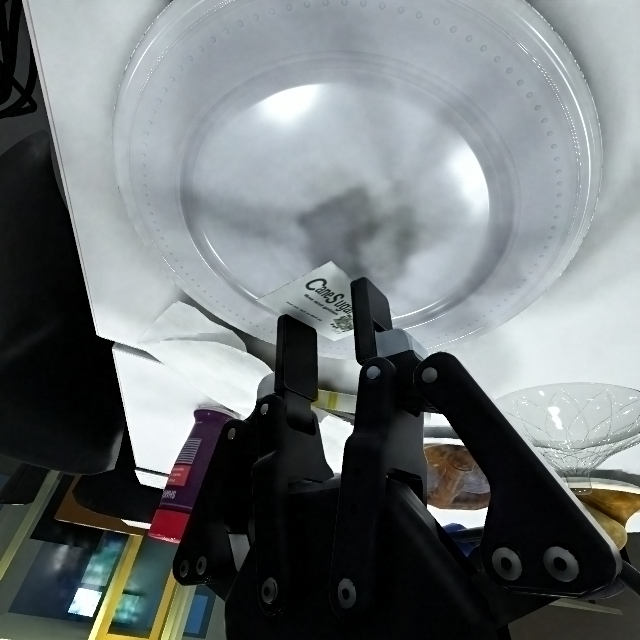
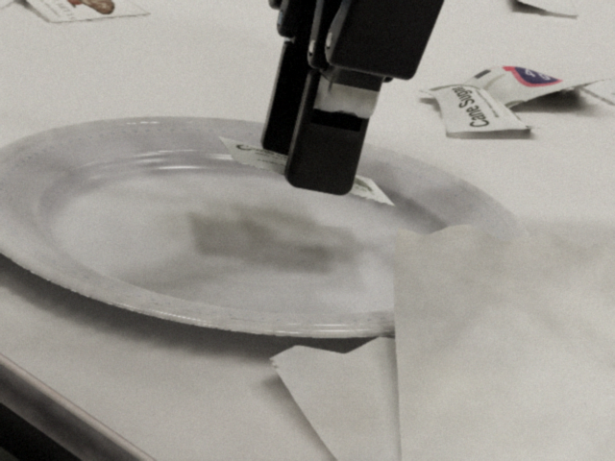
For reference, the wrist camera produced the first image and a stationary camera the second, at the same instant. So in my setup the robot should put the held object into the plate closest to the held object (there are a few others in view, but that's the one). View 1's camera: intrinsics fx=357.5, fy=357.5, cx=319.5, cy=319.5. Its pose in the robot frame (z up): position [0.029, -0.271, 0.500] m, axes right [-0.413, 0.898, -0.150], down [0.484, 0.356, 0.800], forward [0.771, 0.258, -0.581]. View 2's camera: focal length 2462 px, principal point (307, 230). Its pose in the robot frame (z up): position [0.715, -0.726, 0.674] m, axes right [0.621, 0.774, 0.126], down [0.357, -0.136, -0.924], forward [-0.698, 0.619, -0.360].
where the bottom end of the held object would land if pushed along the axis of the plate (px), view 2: (297, 224)
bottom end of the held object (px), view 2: (304, 171)
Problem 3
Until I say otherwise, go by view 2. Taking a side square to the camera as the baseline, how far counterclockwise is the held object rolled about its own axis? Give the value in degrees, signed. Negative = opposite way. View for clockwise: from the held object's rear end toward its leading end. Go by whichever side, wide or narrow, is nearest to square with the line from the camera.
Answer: 16
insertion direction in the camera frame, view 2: [-0.13, 0.92, 0.36]
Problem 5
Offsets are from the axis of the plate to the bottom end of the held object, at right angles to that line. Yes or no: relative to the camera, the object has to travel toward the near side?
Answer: No
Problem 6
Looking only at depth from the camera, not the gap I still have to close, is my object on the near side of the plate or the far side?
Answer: It's on the near side.
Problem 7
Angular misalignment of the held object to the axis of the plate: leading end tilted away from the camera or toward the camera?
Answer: toward
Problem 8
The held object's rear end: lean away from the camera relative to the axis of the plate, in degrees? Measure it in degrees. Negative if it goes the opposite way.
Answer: 10
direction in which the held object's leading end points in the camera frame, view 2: [-0.31, 0.93, 0.19]
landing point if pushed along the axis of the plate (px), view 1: (336, 277)
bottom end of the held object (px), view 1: (331, 307)
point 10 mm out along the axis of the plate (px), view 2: (256, 184)
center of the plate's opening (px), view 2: (252, 212)
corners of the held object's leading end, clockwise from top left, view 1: (256, 299), (328, 258), (397, 314), (333, 341)
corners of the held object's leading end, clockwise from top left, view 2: (213, 136), (370, 180), (398, 208), (234, 162)
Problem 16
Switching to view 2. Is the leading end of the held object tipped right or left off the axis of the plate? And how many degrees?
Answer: left, 11°
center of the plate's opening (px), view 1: (336, 251)
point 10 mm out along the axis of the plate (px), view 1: (333, 267)
